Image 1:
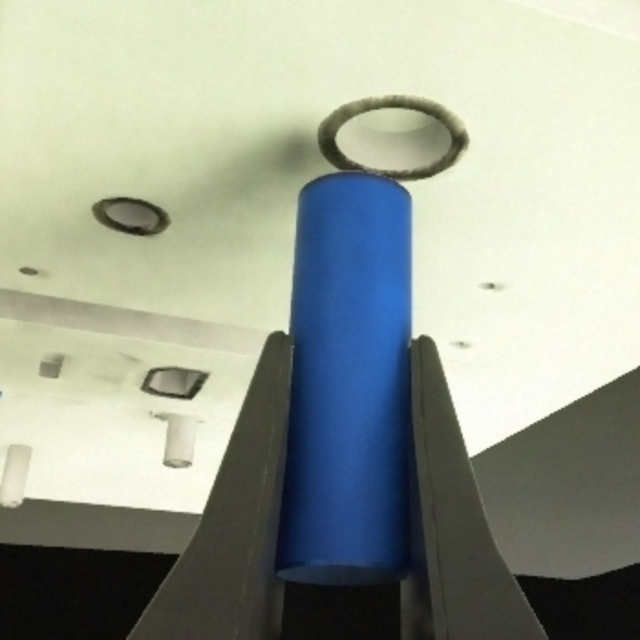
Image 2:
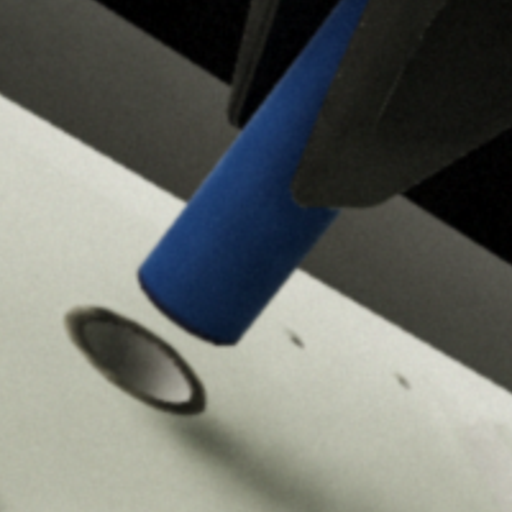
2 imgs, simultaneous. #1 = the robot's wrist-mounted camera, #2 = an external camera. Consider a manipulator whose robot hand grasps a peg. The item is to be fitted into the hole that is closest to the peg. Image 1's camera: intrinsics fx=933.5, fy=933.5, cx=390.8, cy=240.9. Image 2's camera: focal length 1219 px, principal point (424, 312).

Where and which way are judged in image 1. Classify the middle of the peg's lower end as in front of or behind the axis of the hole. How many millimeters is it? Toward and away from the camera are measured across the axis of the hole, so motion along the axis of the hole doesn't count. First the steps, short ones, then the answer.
Image 1: leading end at (355, 199), hole at (393, 143)
Image 2: leading end at (186, 307), hole at (139, 359)
Let g be the gap along the axis, d the offset away from image 1's camera, and s the offset to the right in image 1
s ≈ -5.3 mm
In image 1 it looks 7.7 mm out along the axis: 0.83 g + 0.56 d + 0.01 s = 7.7
In image 2 it looks 0.8 mm across the axis (right is positive): 0.7 d - 0.71 s = 0.8
Solving: g = 12.2 mm, d = -4.2 mm
=> In front, 4.2 mm
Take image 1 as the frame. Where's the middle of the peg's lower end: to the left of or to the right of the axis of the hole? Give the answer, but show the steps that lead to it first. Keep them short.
Leading end at (355, 199), hole at (393, 143)
Gap along the axis ≈ 12.3 mm
Pushed straight in, it lands at (357, 125)
Its miss has a component of 36.4 px to the left
Scale that way ≈ 6.88 px/mm
Offset = 36.4 / 6.88 = 5.3 mm
=> Left
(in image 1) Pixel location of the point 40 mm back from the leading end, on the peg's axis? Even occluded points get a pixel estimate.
(345, 493)
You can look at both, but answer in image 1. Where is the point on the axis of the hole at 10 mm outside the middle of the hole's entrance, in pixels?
(393, 201)
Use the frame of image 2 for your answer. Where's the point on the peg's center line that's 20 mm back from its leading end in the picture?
(280, 187)
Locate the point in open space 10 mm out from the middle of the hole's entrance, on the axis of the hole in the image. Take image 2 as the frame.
(182, 303)
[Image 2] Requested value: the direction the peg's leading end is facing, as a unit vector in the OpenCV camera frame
[-0.62, 0.75, 0.22]
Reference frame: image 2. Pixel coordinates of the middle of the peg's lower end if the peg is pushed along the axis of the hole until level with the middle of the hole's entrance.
(132, 379)
